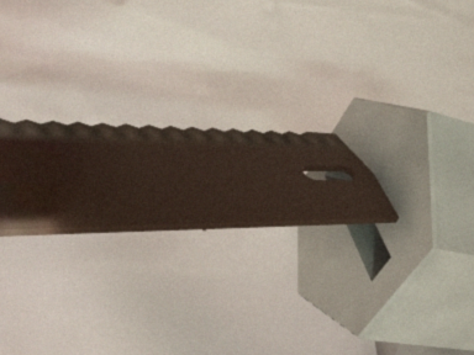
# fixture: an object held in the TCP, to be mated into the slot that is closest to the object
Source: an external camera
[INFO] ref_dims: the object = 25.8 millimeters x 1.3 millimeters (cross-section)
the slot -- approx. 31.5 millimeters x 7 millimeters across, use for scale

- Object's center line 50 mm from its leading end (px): (129, 174)
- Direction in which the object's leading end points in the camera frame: [0.87, -0.07, 0.49]
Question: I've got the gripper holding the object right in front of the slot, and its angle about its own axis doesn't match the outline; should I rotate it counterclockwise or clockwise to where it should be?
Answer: Rotate it 3° clockwise.
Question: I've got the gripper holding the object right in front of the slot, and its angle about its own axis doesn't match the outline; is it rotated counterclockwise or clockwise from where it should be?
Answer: It's rotated 3° counterclockwise from where it should be.
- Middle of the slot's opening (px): (355, 212)
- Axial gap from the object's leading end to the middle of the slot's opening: 1.6 mm
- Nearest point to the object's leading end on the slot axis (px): (348, 211)
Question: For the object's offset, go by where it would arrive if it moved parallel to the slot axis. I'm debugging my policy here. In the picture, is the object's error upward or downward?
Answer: Upward
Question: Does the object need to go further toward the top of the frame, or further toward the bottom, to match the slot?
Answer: Further toward the bottom
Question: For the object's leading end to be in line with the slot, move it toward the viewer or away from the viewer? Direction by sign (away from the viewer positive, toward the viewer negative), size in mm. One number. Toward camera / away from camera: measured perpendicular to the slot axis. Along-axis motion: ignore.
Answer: 5.1
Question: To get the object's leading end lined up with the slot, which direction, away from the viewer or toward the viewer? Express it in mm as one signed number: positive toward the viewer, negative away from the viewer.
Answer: -5.1
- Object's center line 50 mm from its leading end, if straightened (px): (126, 119)
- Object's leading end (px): (372, 176)
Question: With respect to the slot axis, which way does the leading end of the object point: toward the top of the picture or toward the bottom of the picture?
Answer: Up
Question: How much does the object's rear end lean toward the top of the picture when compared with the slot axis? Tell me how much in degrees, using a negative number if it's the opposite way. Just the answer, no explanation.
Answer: -10
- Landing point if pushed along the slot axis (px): (378, 177)
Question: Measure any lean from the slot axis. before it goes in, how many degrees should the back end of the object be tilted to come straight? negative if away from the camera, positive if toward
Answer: -5°
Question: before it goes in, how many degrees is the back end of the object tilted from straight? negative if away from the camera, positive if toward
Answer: +5°
